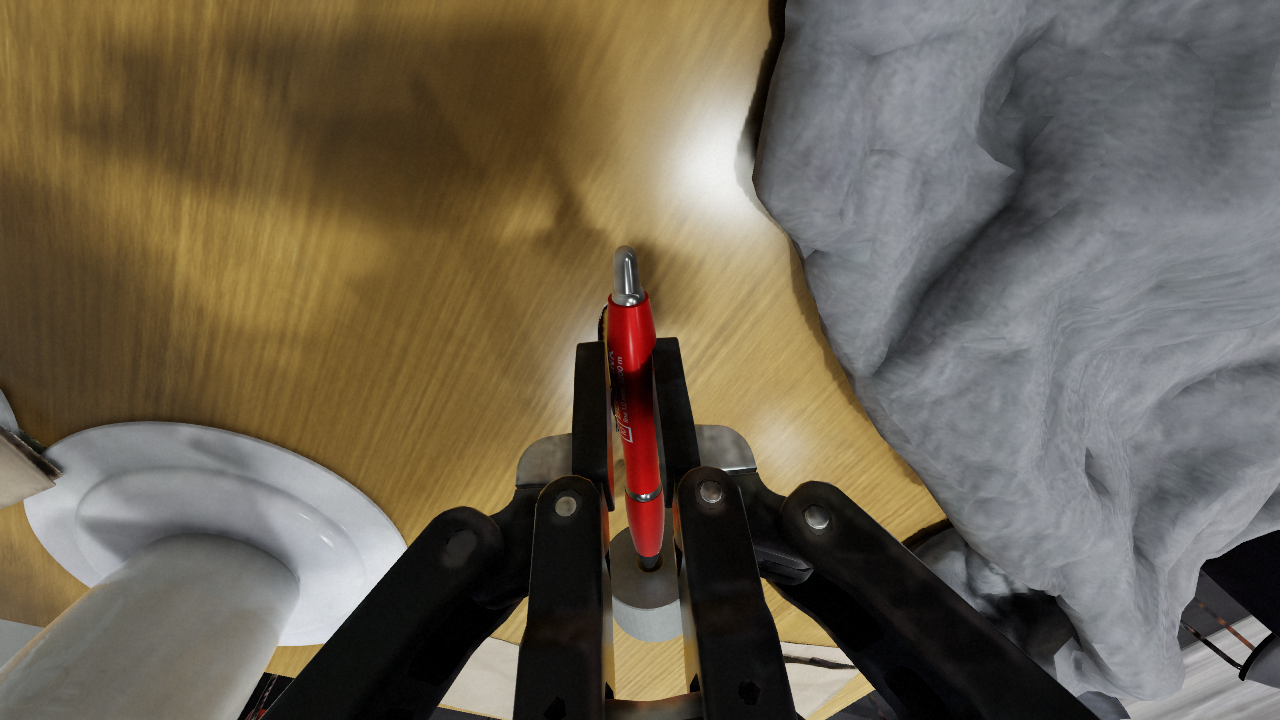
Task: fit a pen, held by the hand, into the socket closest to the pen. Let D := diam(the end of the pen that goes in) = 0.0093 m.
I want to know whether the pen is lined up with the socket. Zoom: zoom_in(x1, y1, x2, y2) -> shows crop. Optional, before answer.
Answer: zoom_in(590, 470, 720, 600)
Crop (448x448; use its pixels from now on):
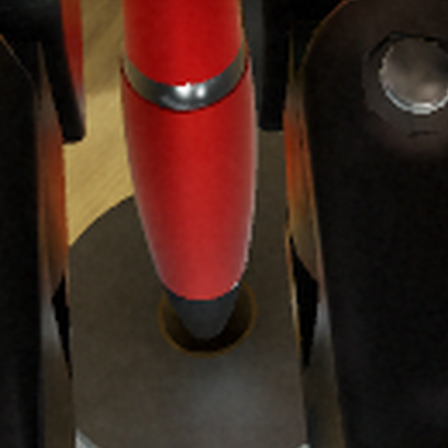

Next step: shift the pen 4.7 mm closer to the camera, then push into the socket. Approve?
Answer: Not yet. That move goes the wrong way. Tilt the pen's rear end 3° left and 8° farther from the camera, pivoting on its leading end. Shift the pen 4.7 mm farther from the camera. Then guide it straight in.
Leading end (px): [205, 322]
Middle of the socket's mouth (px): [207, 311]
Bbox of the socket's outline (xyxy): [162, 272, 251, 352]
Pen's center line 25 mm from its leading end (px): [196, 205]
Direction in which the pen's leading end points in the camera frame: [0.05, 0.78, 0.62]
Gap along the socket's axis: 4.6 mm
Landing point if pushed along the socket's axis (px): [210, 347]
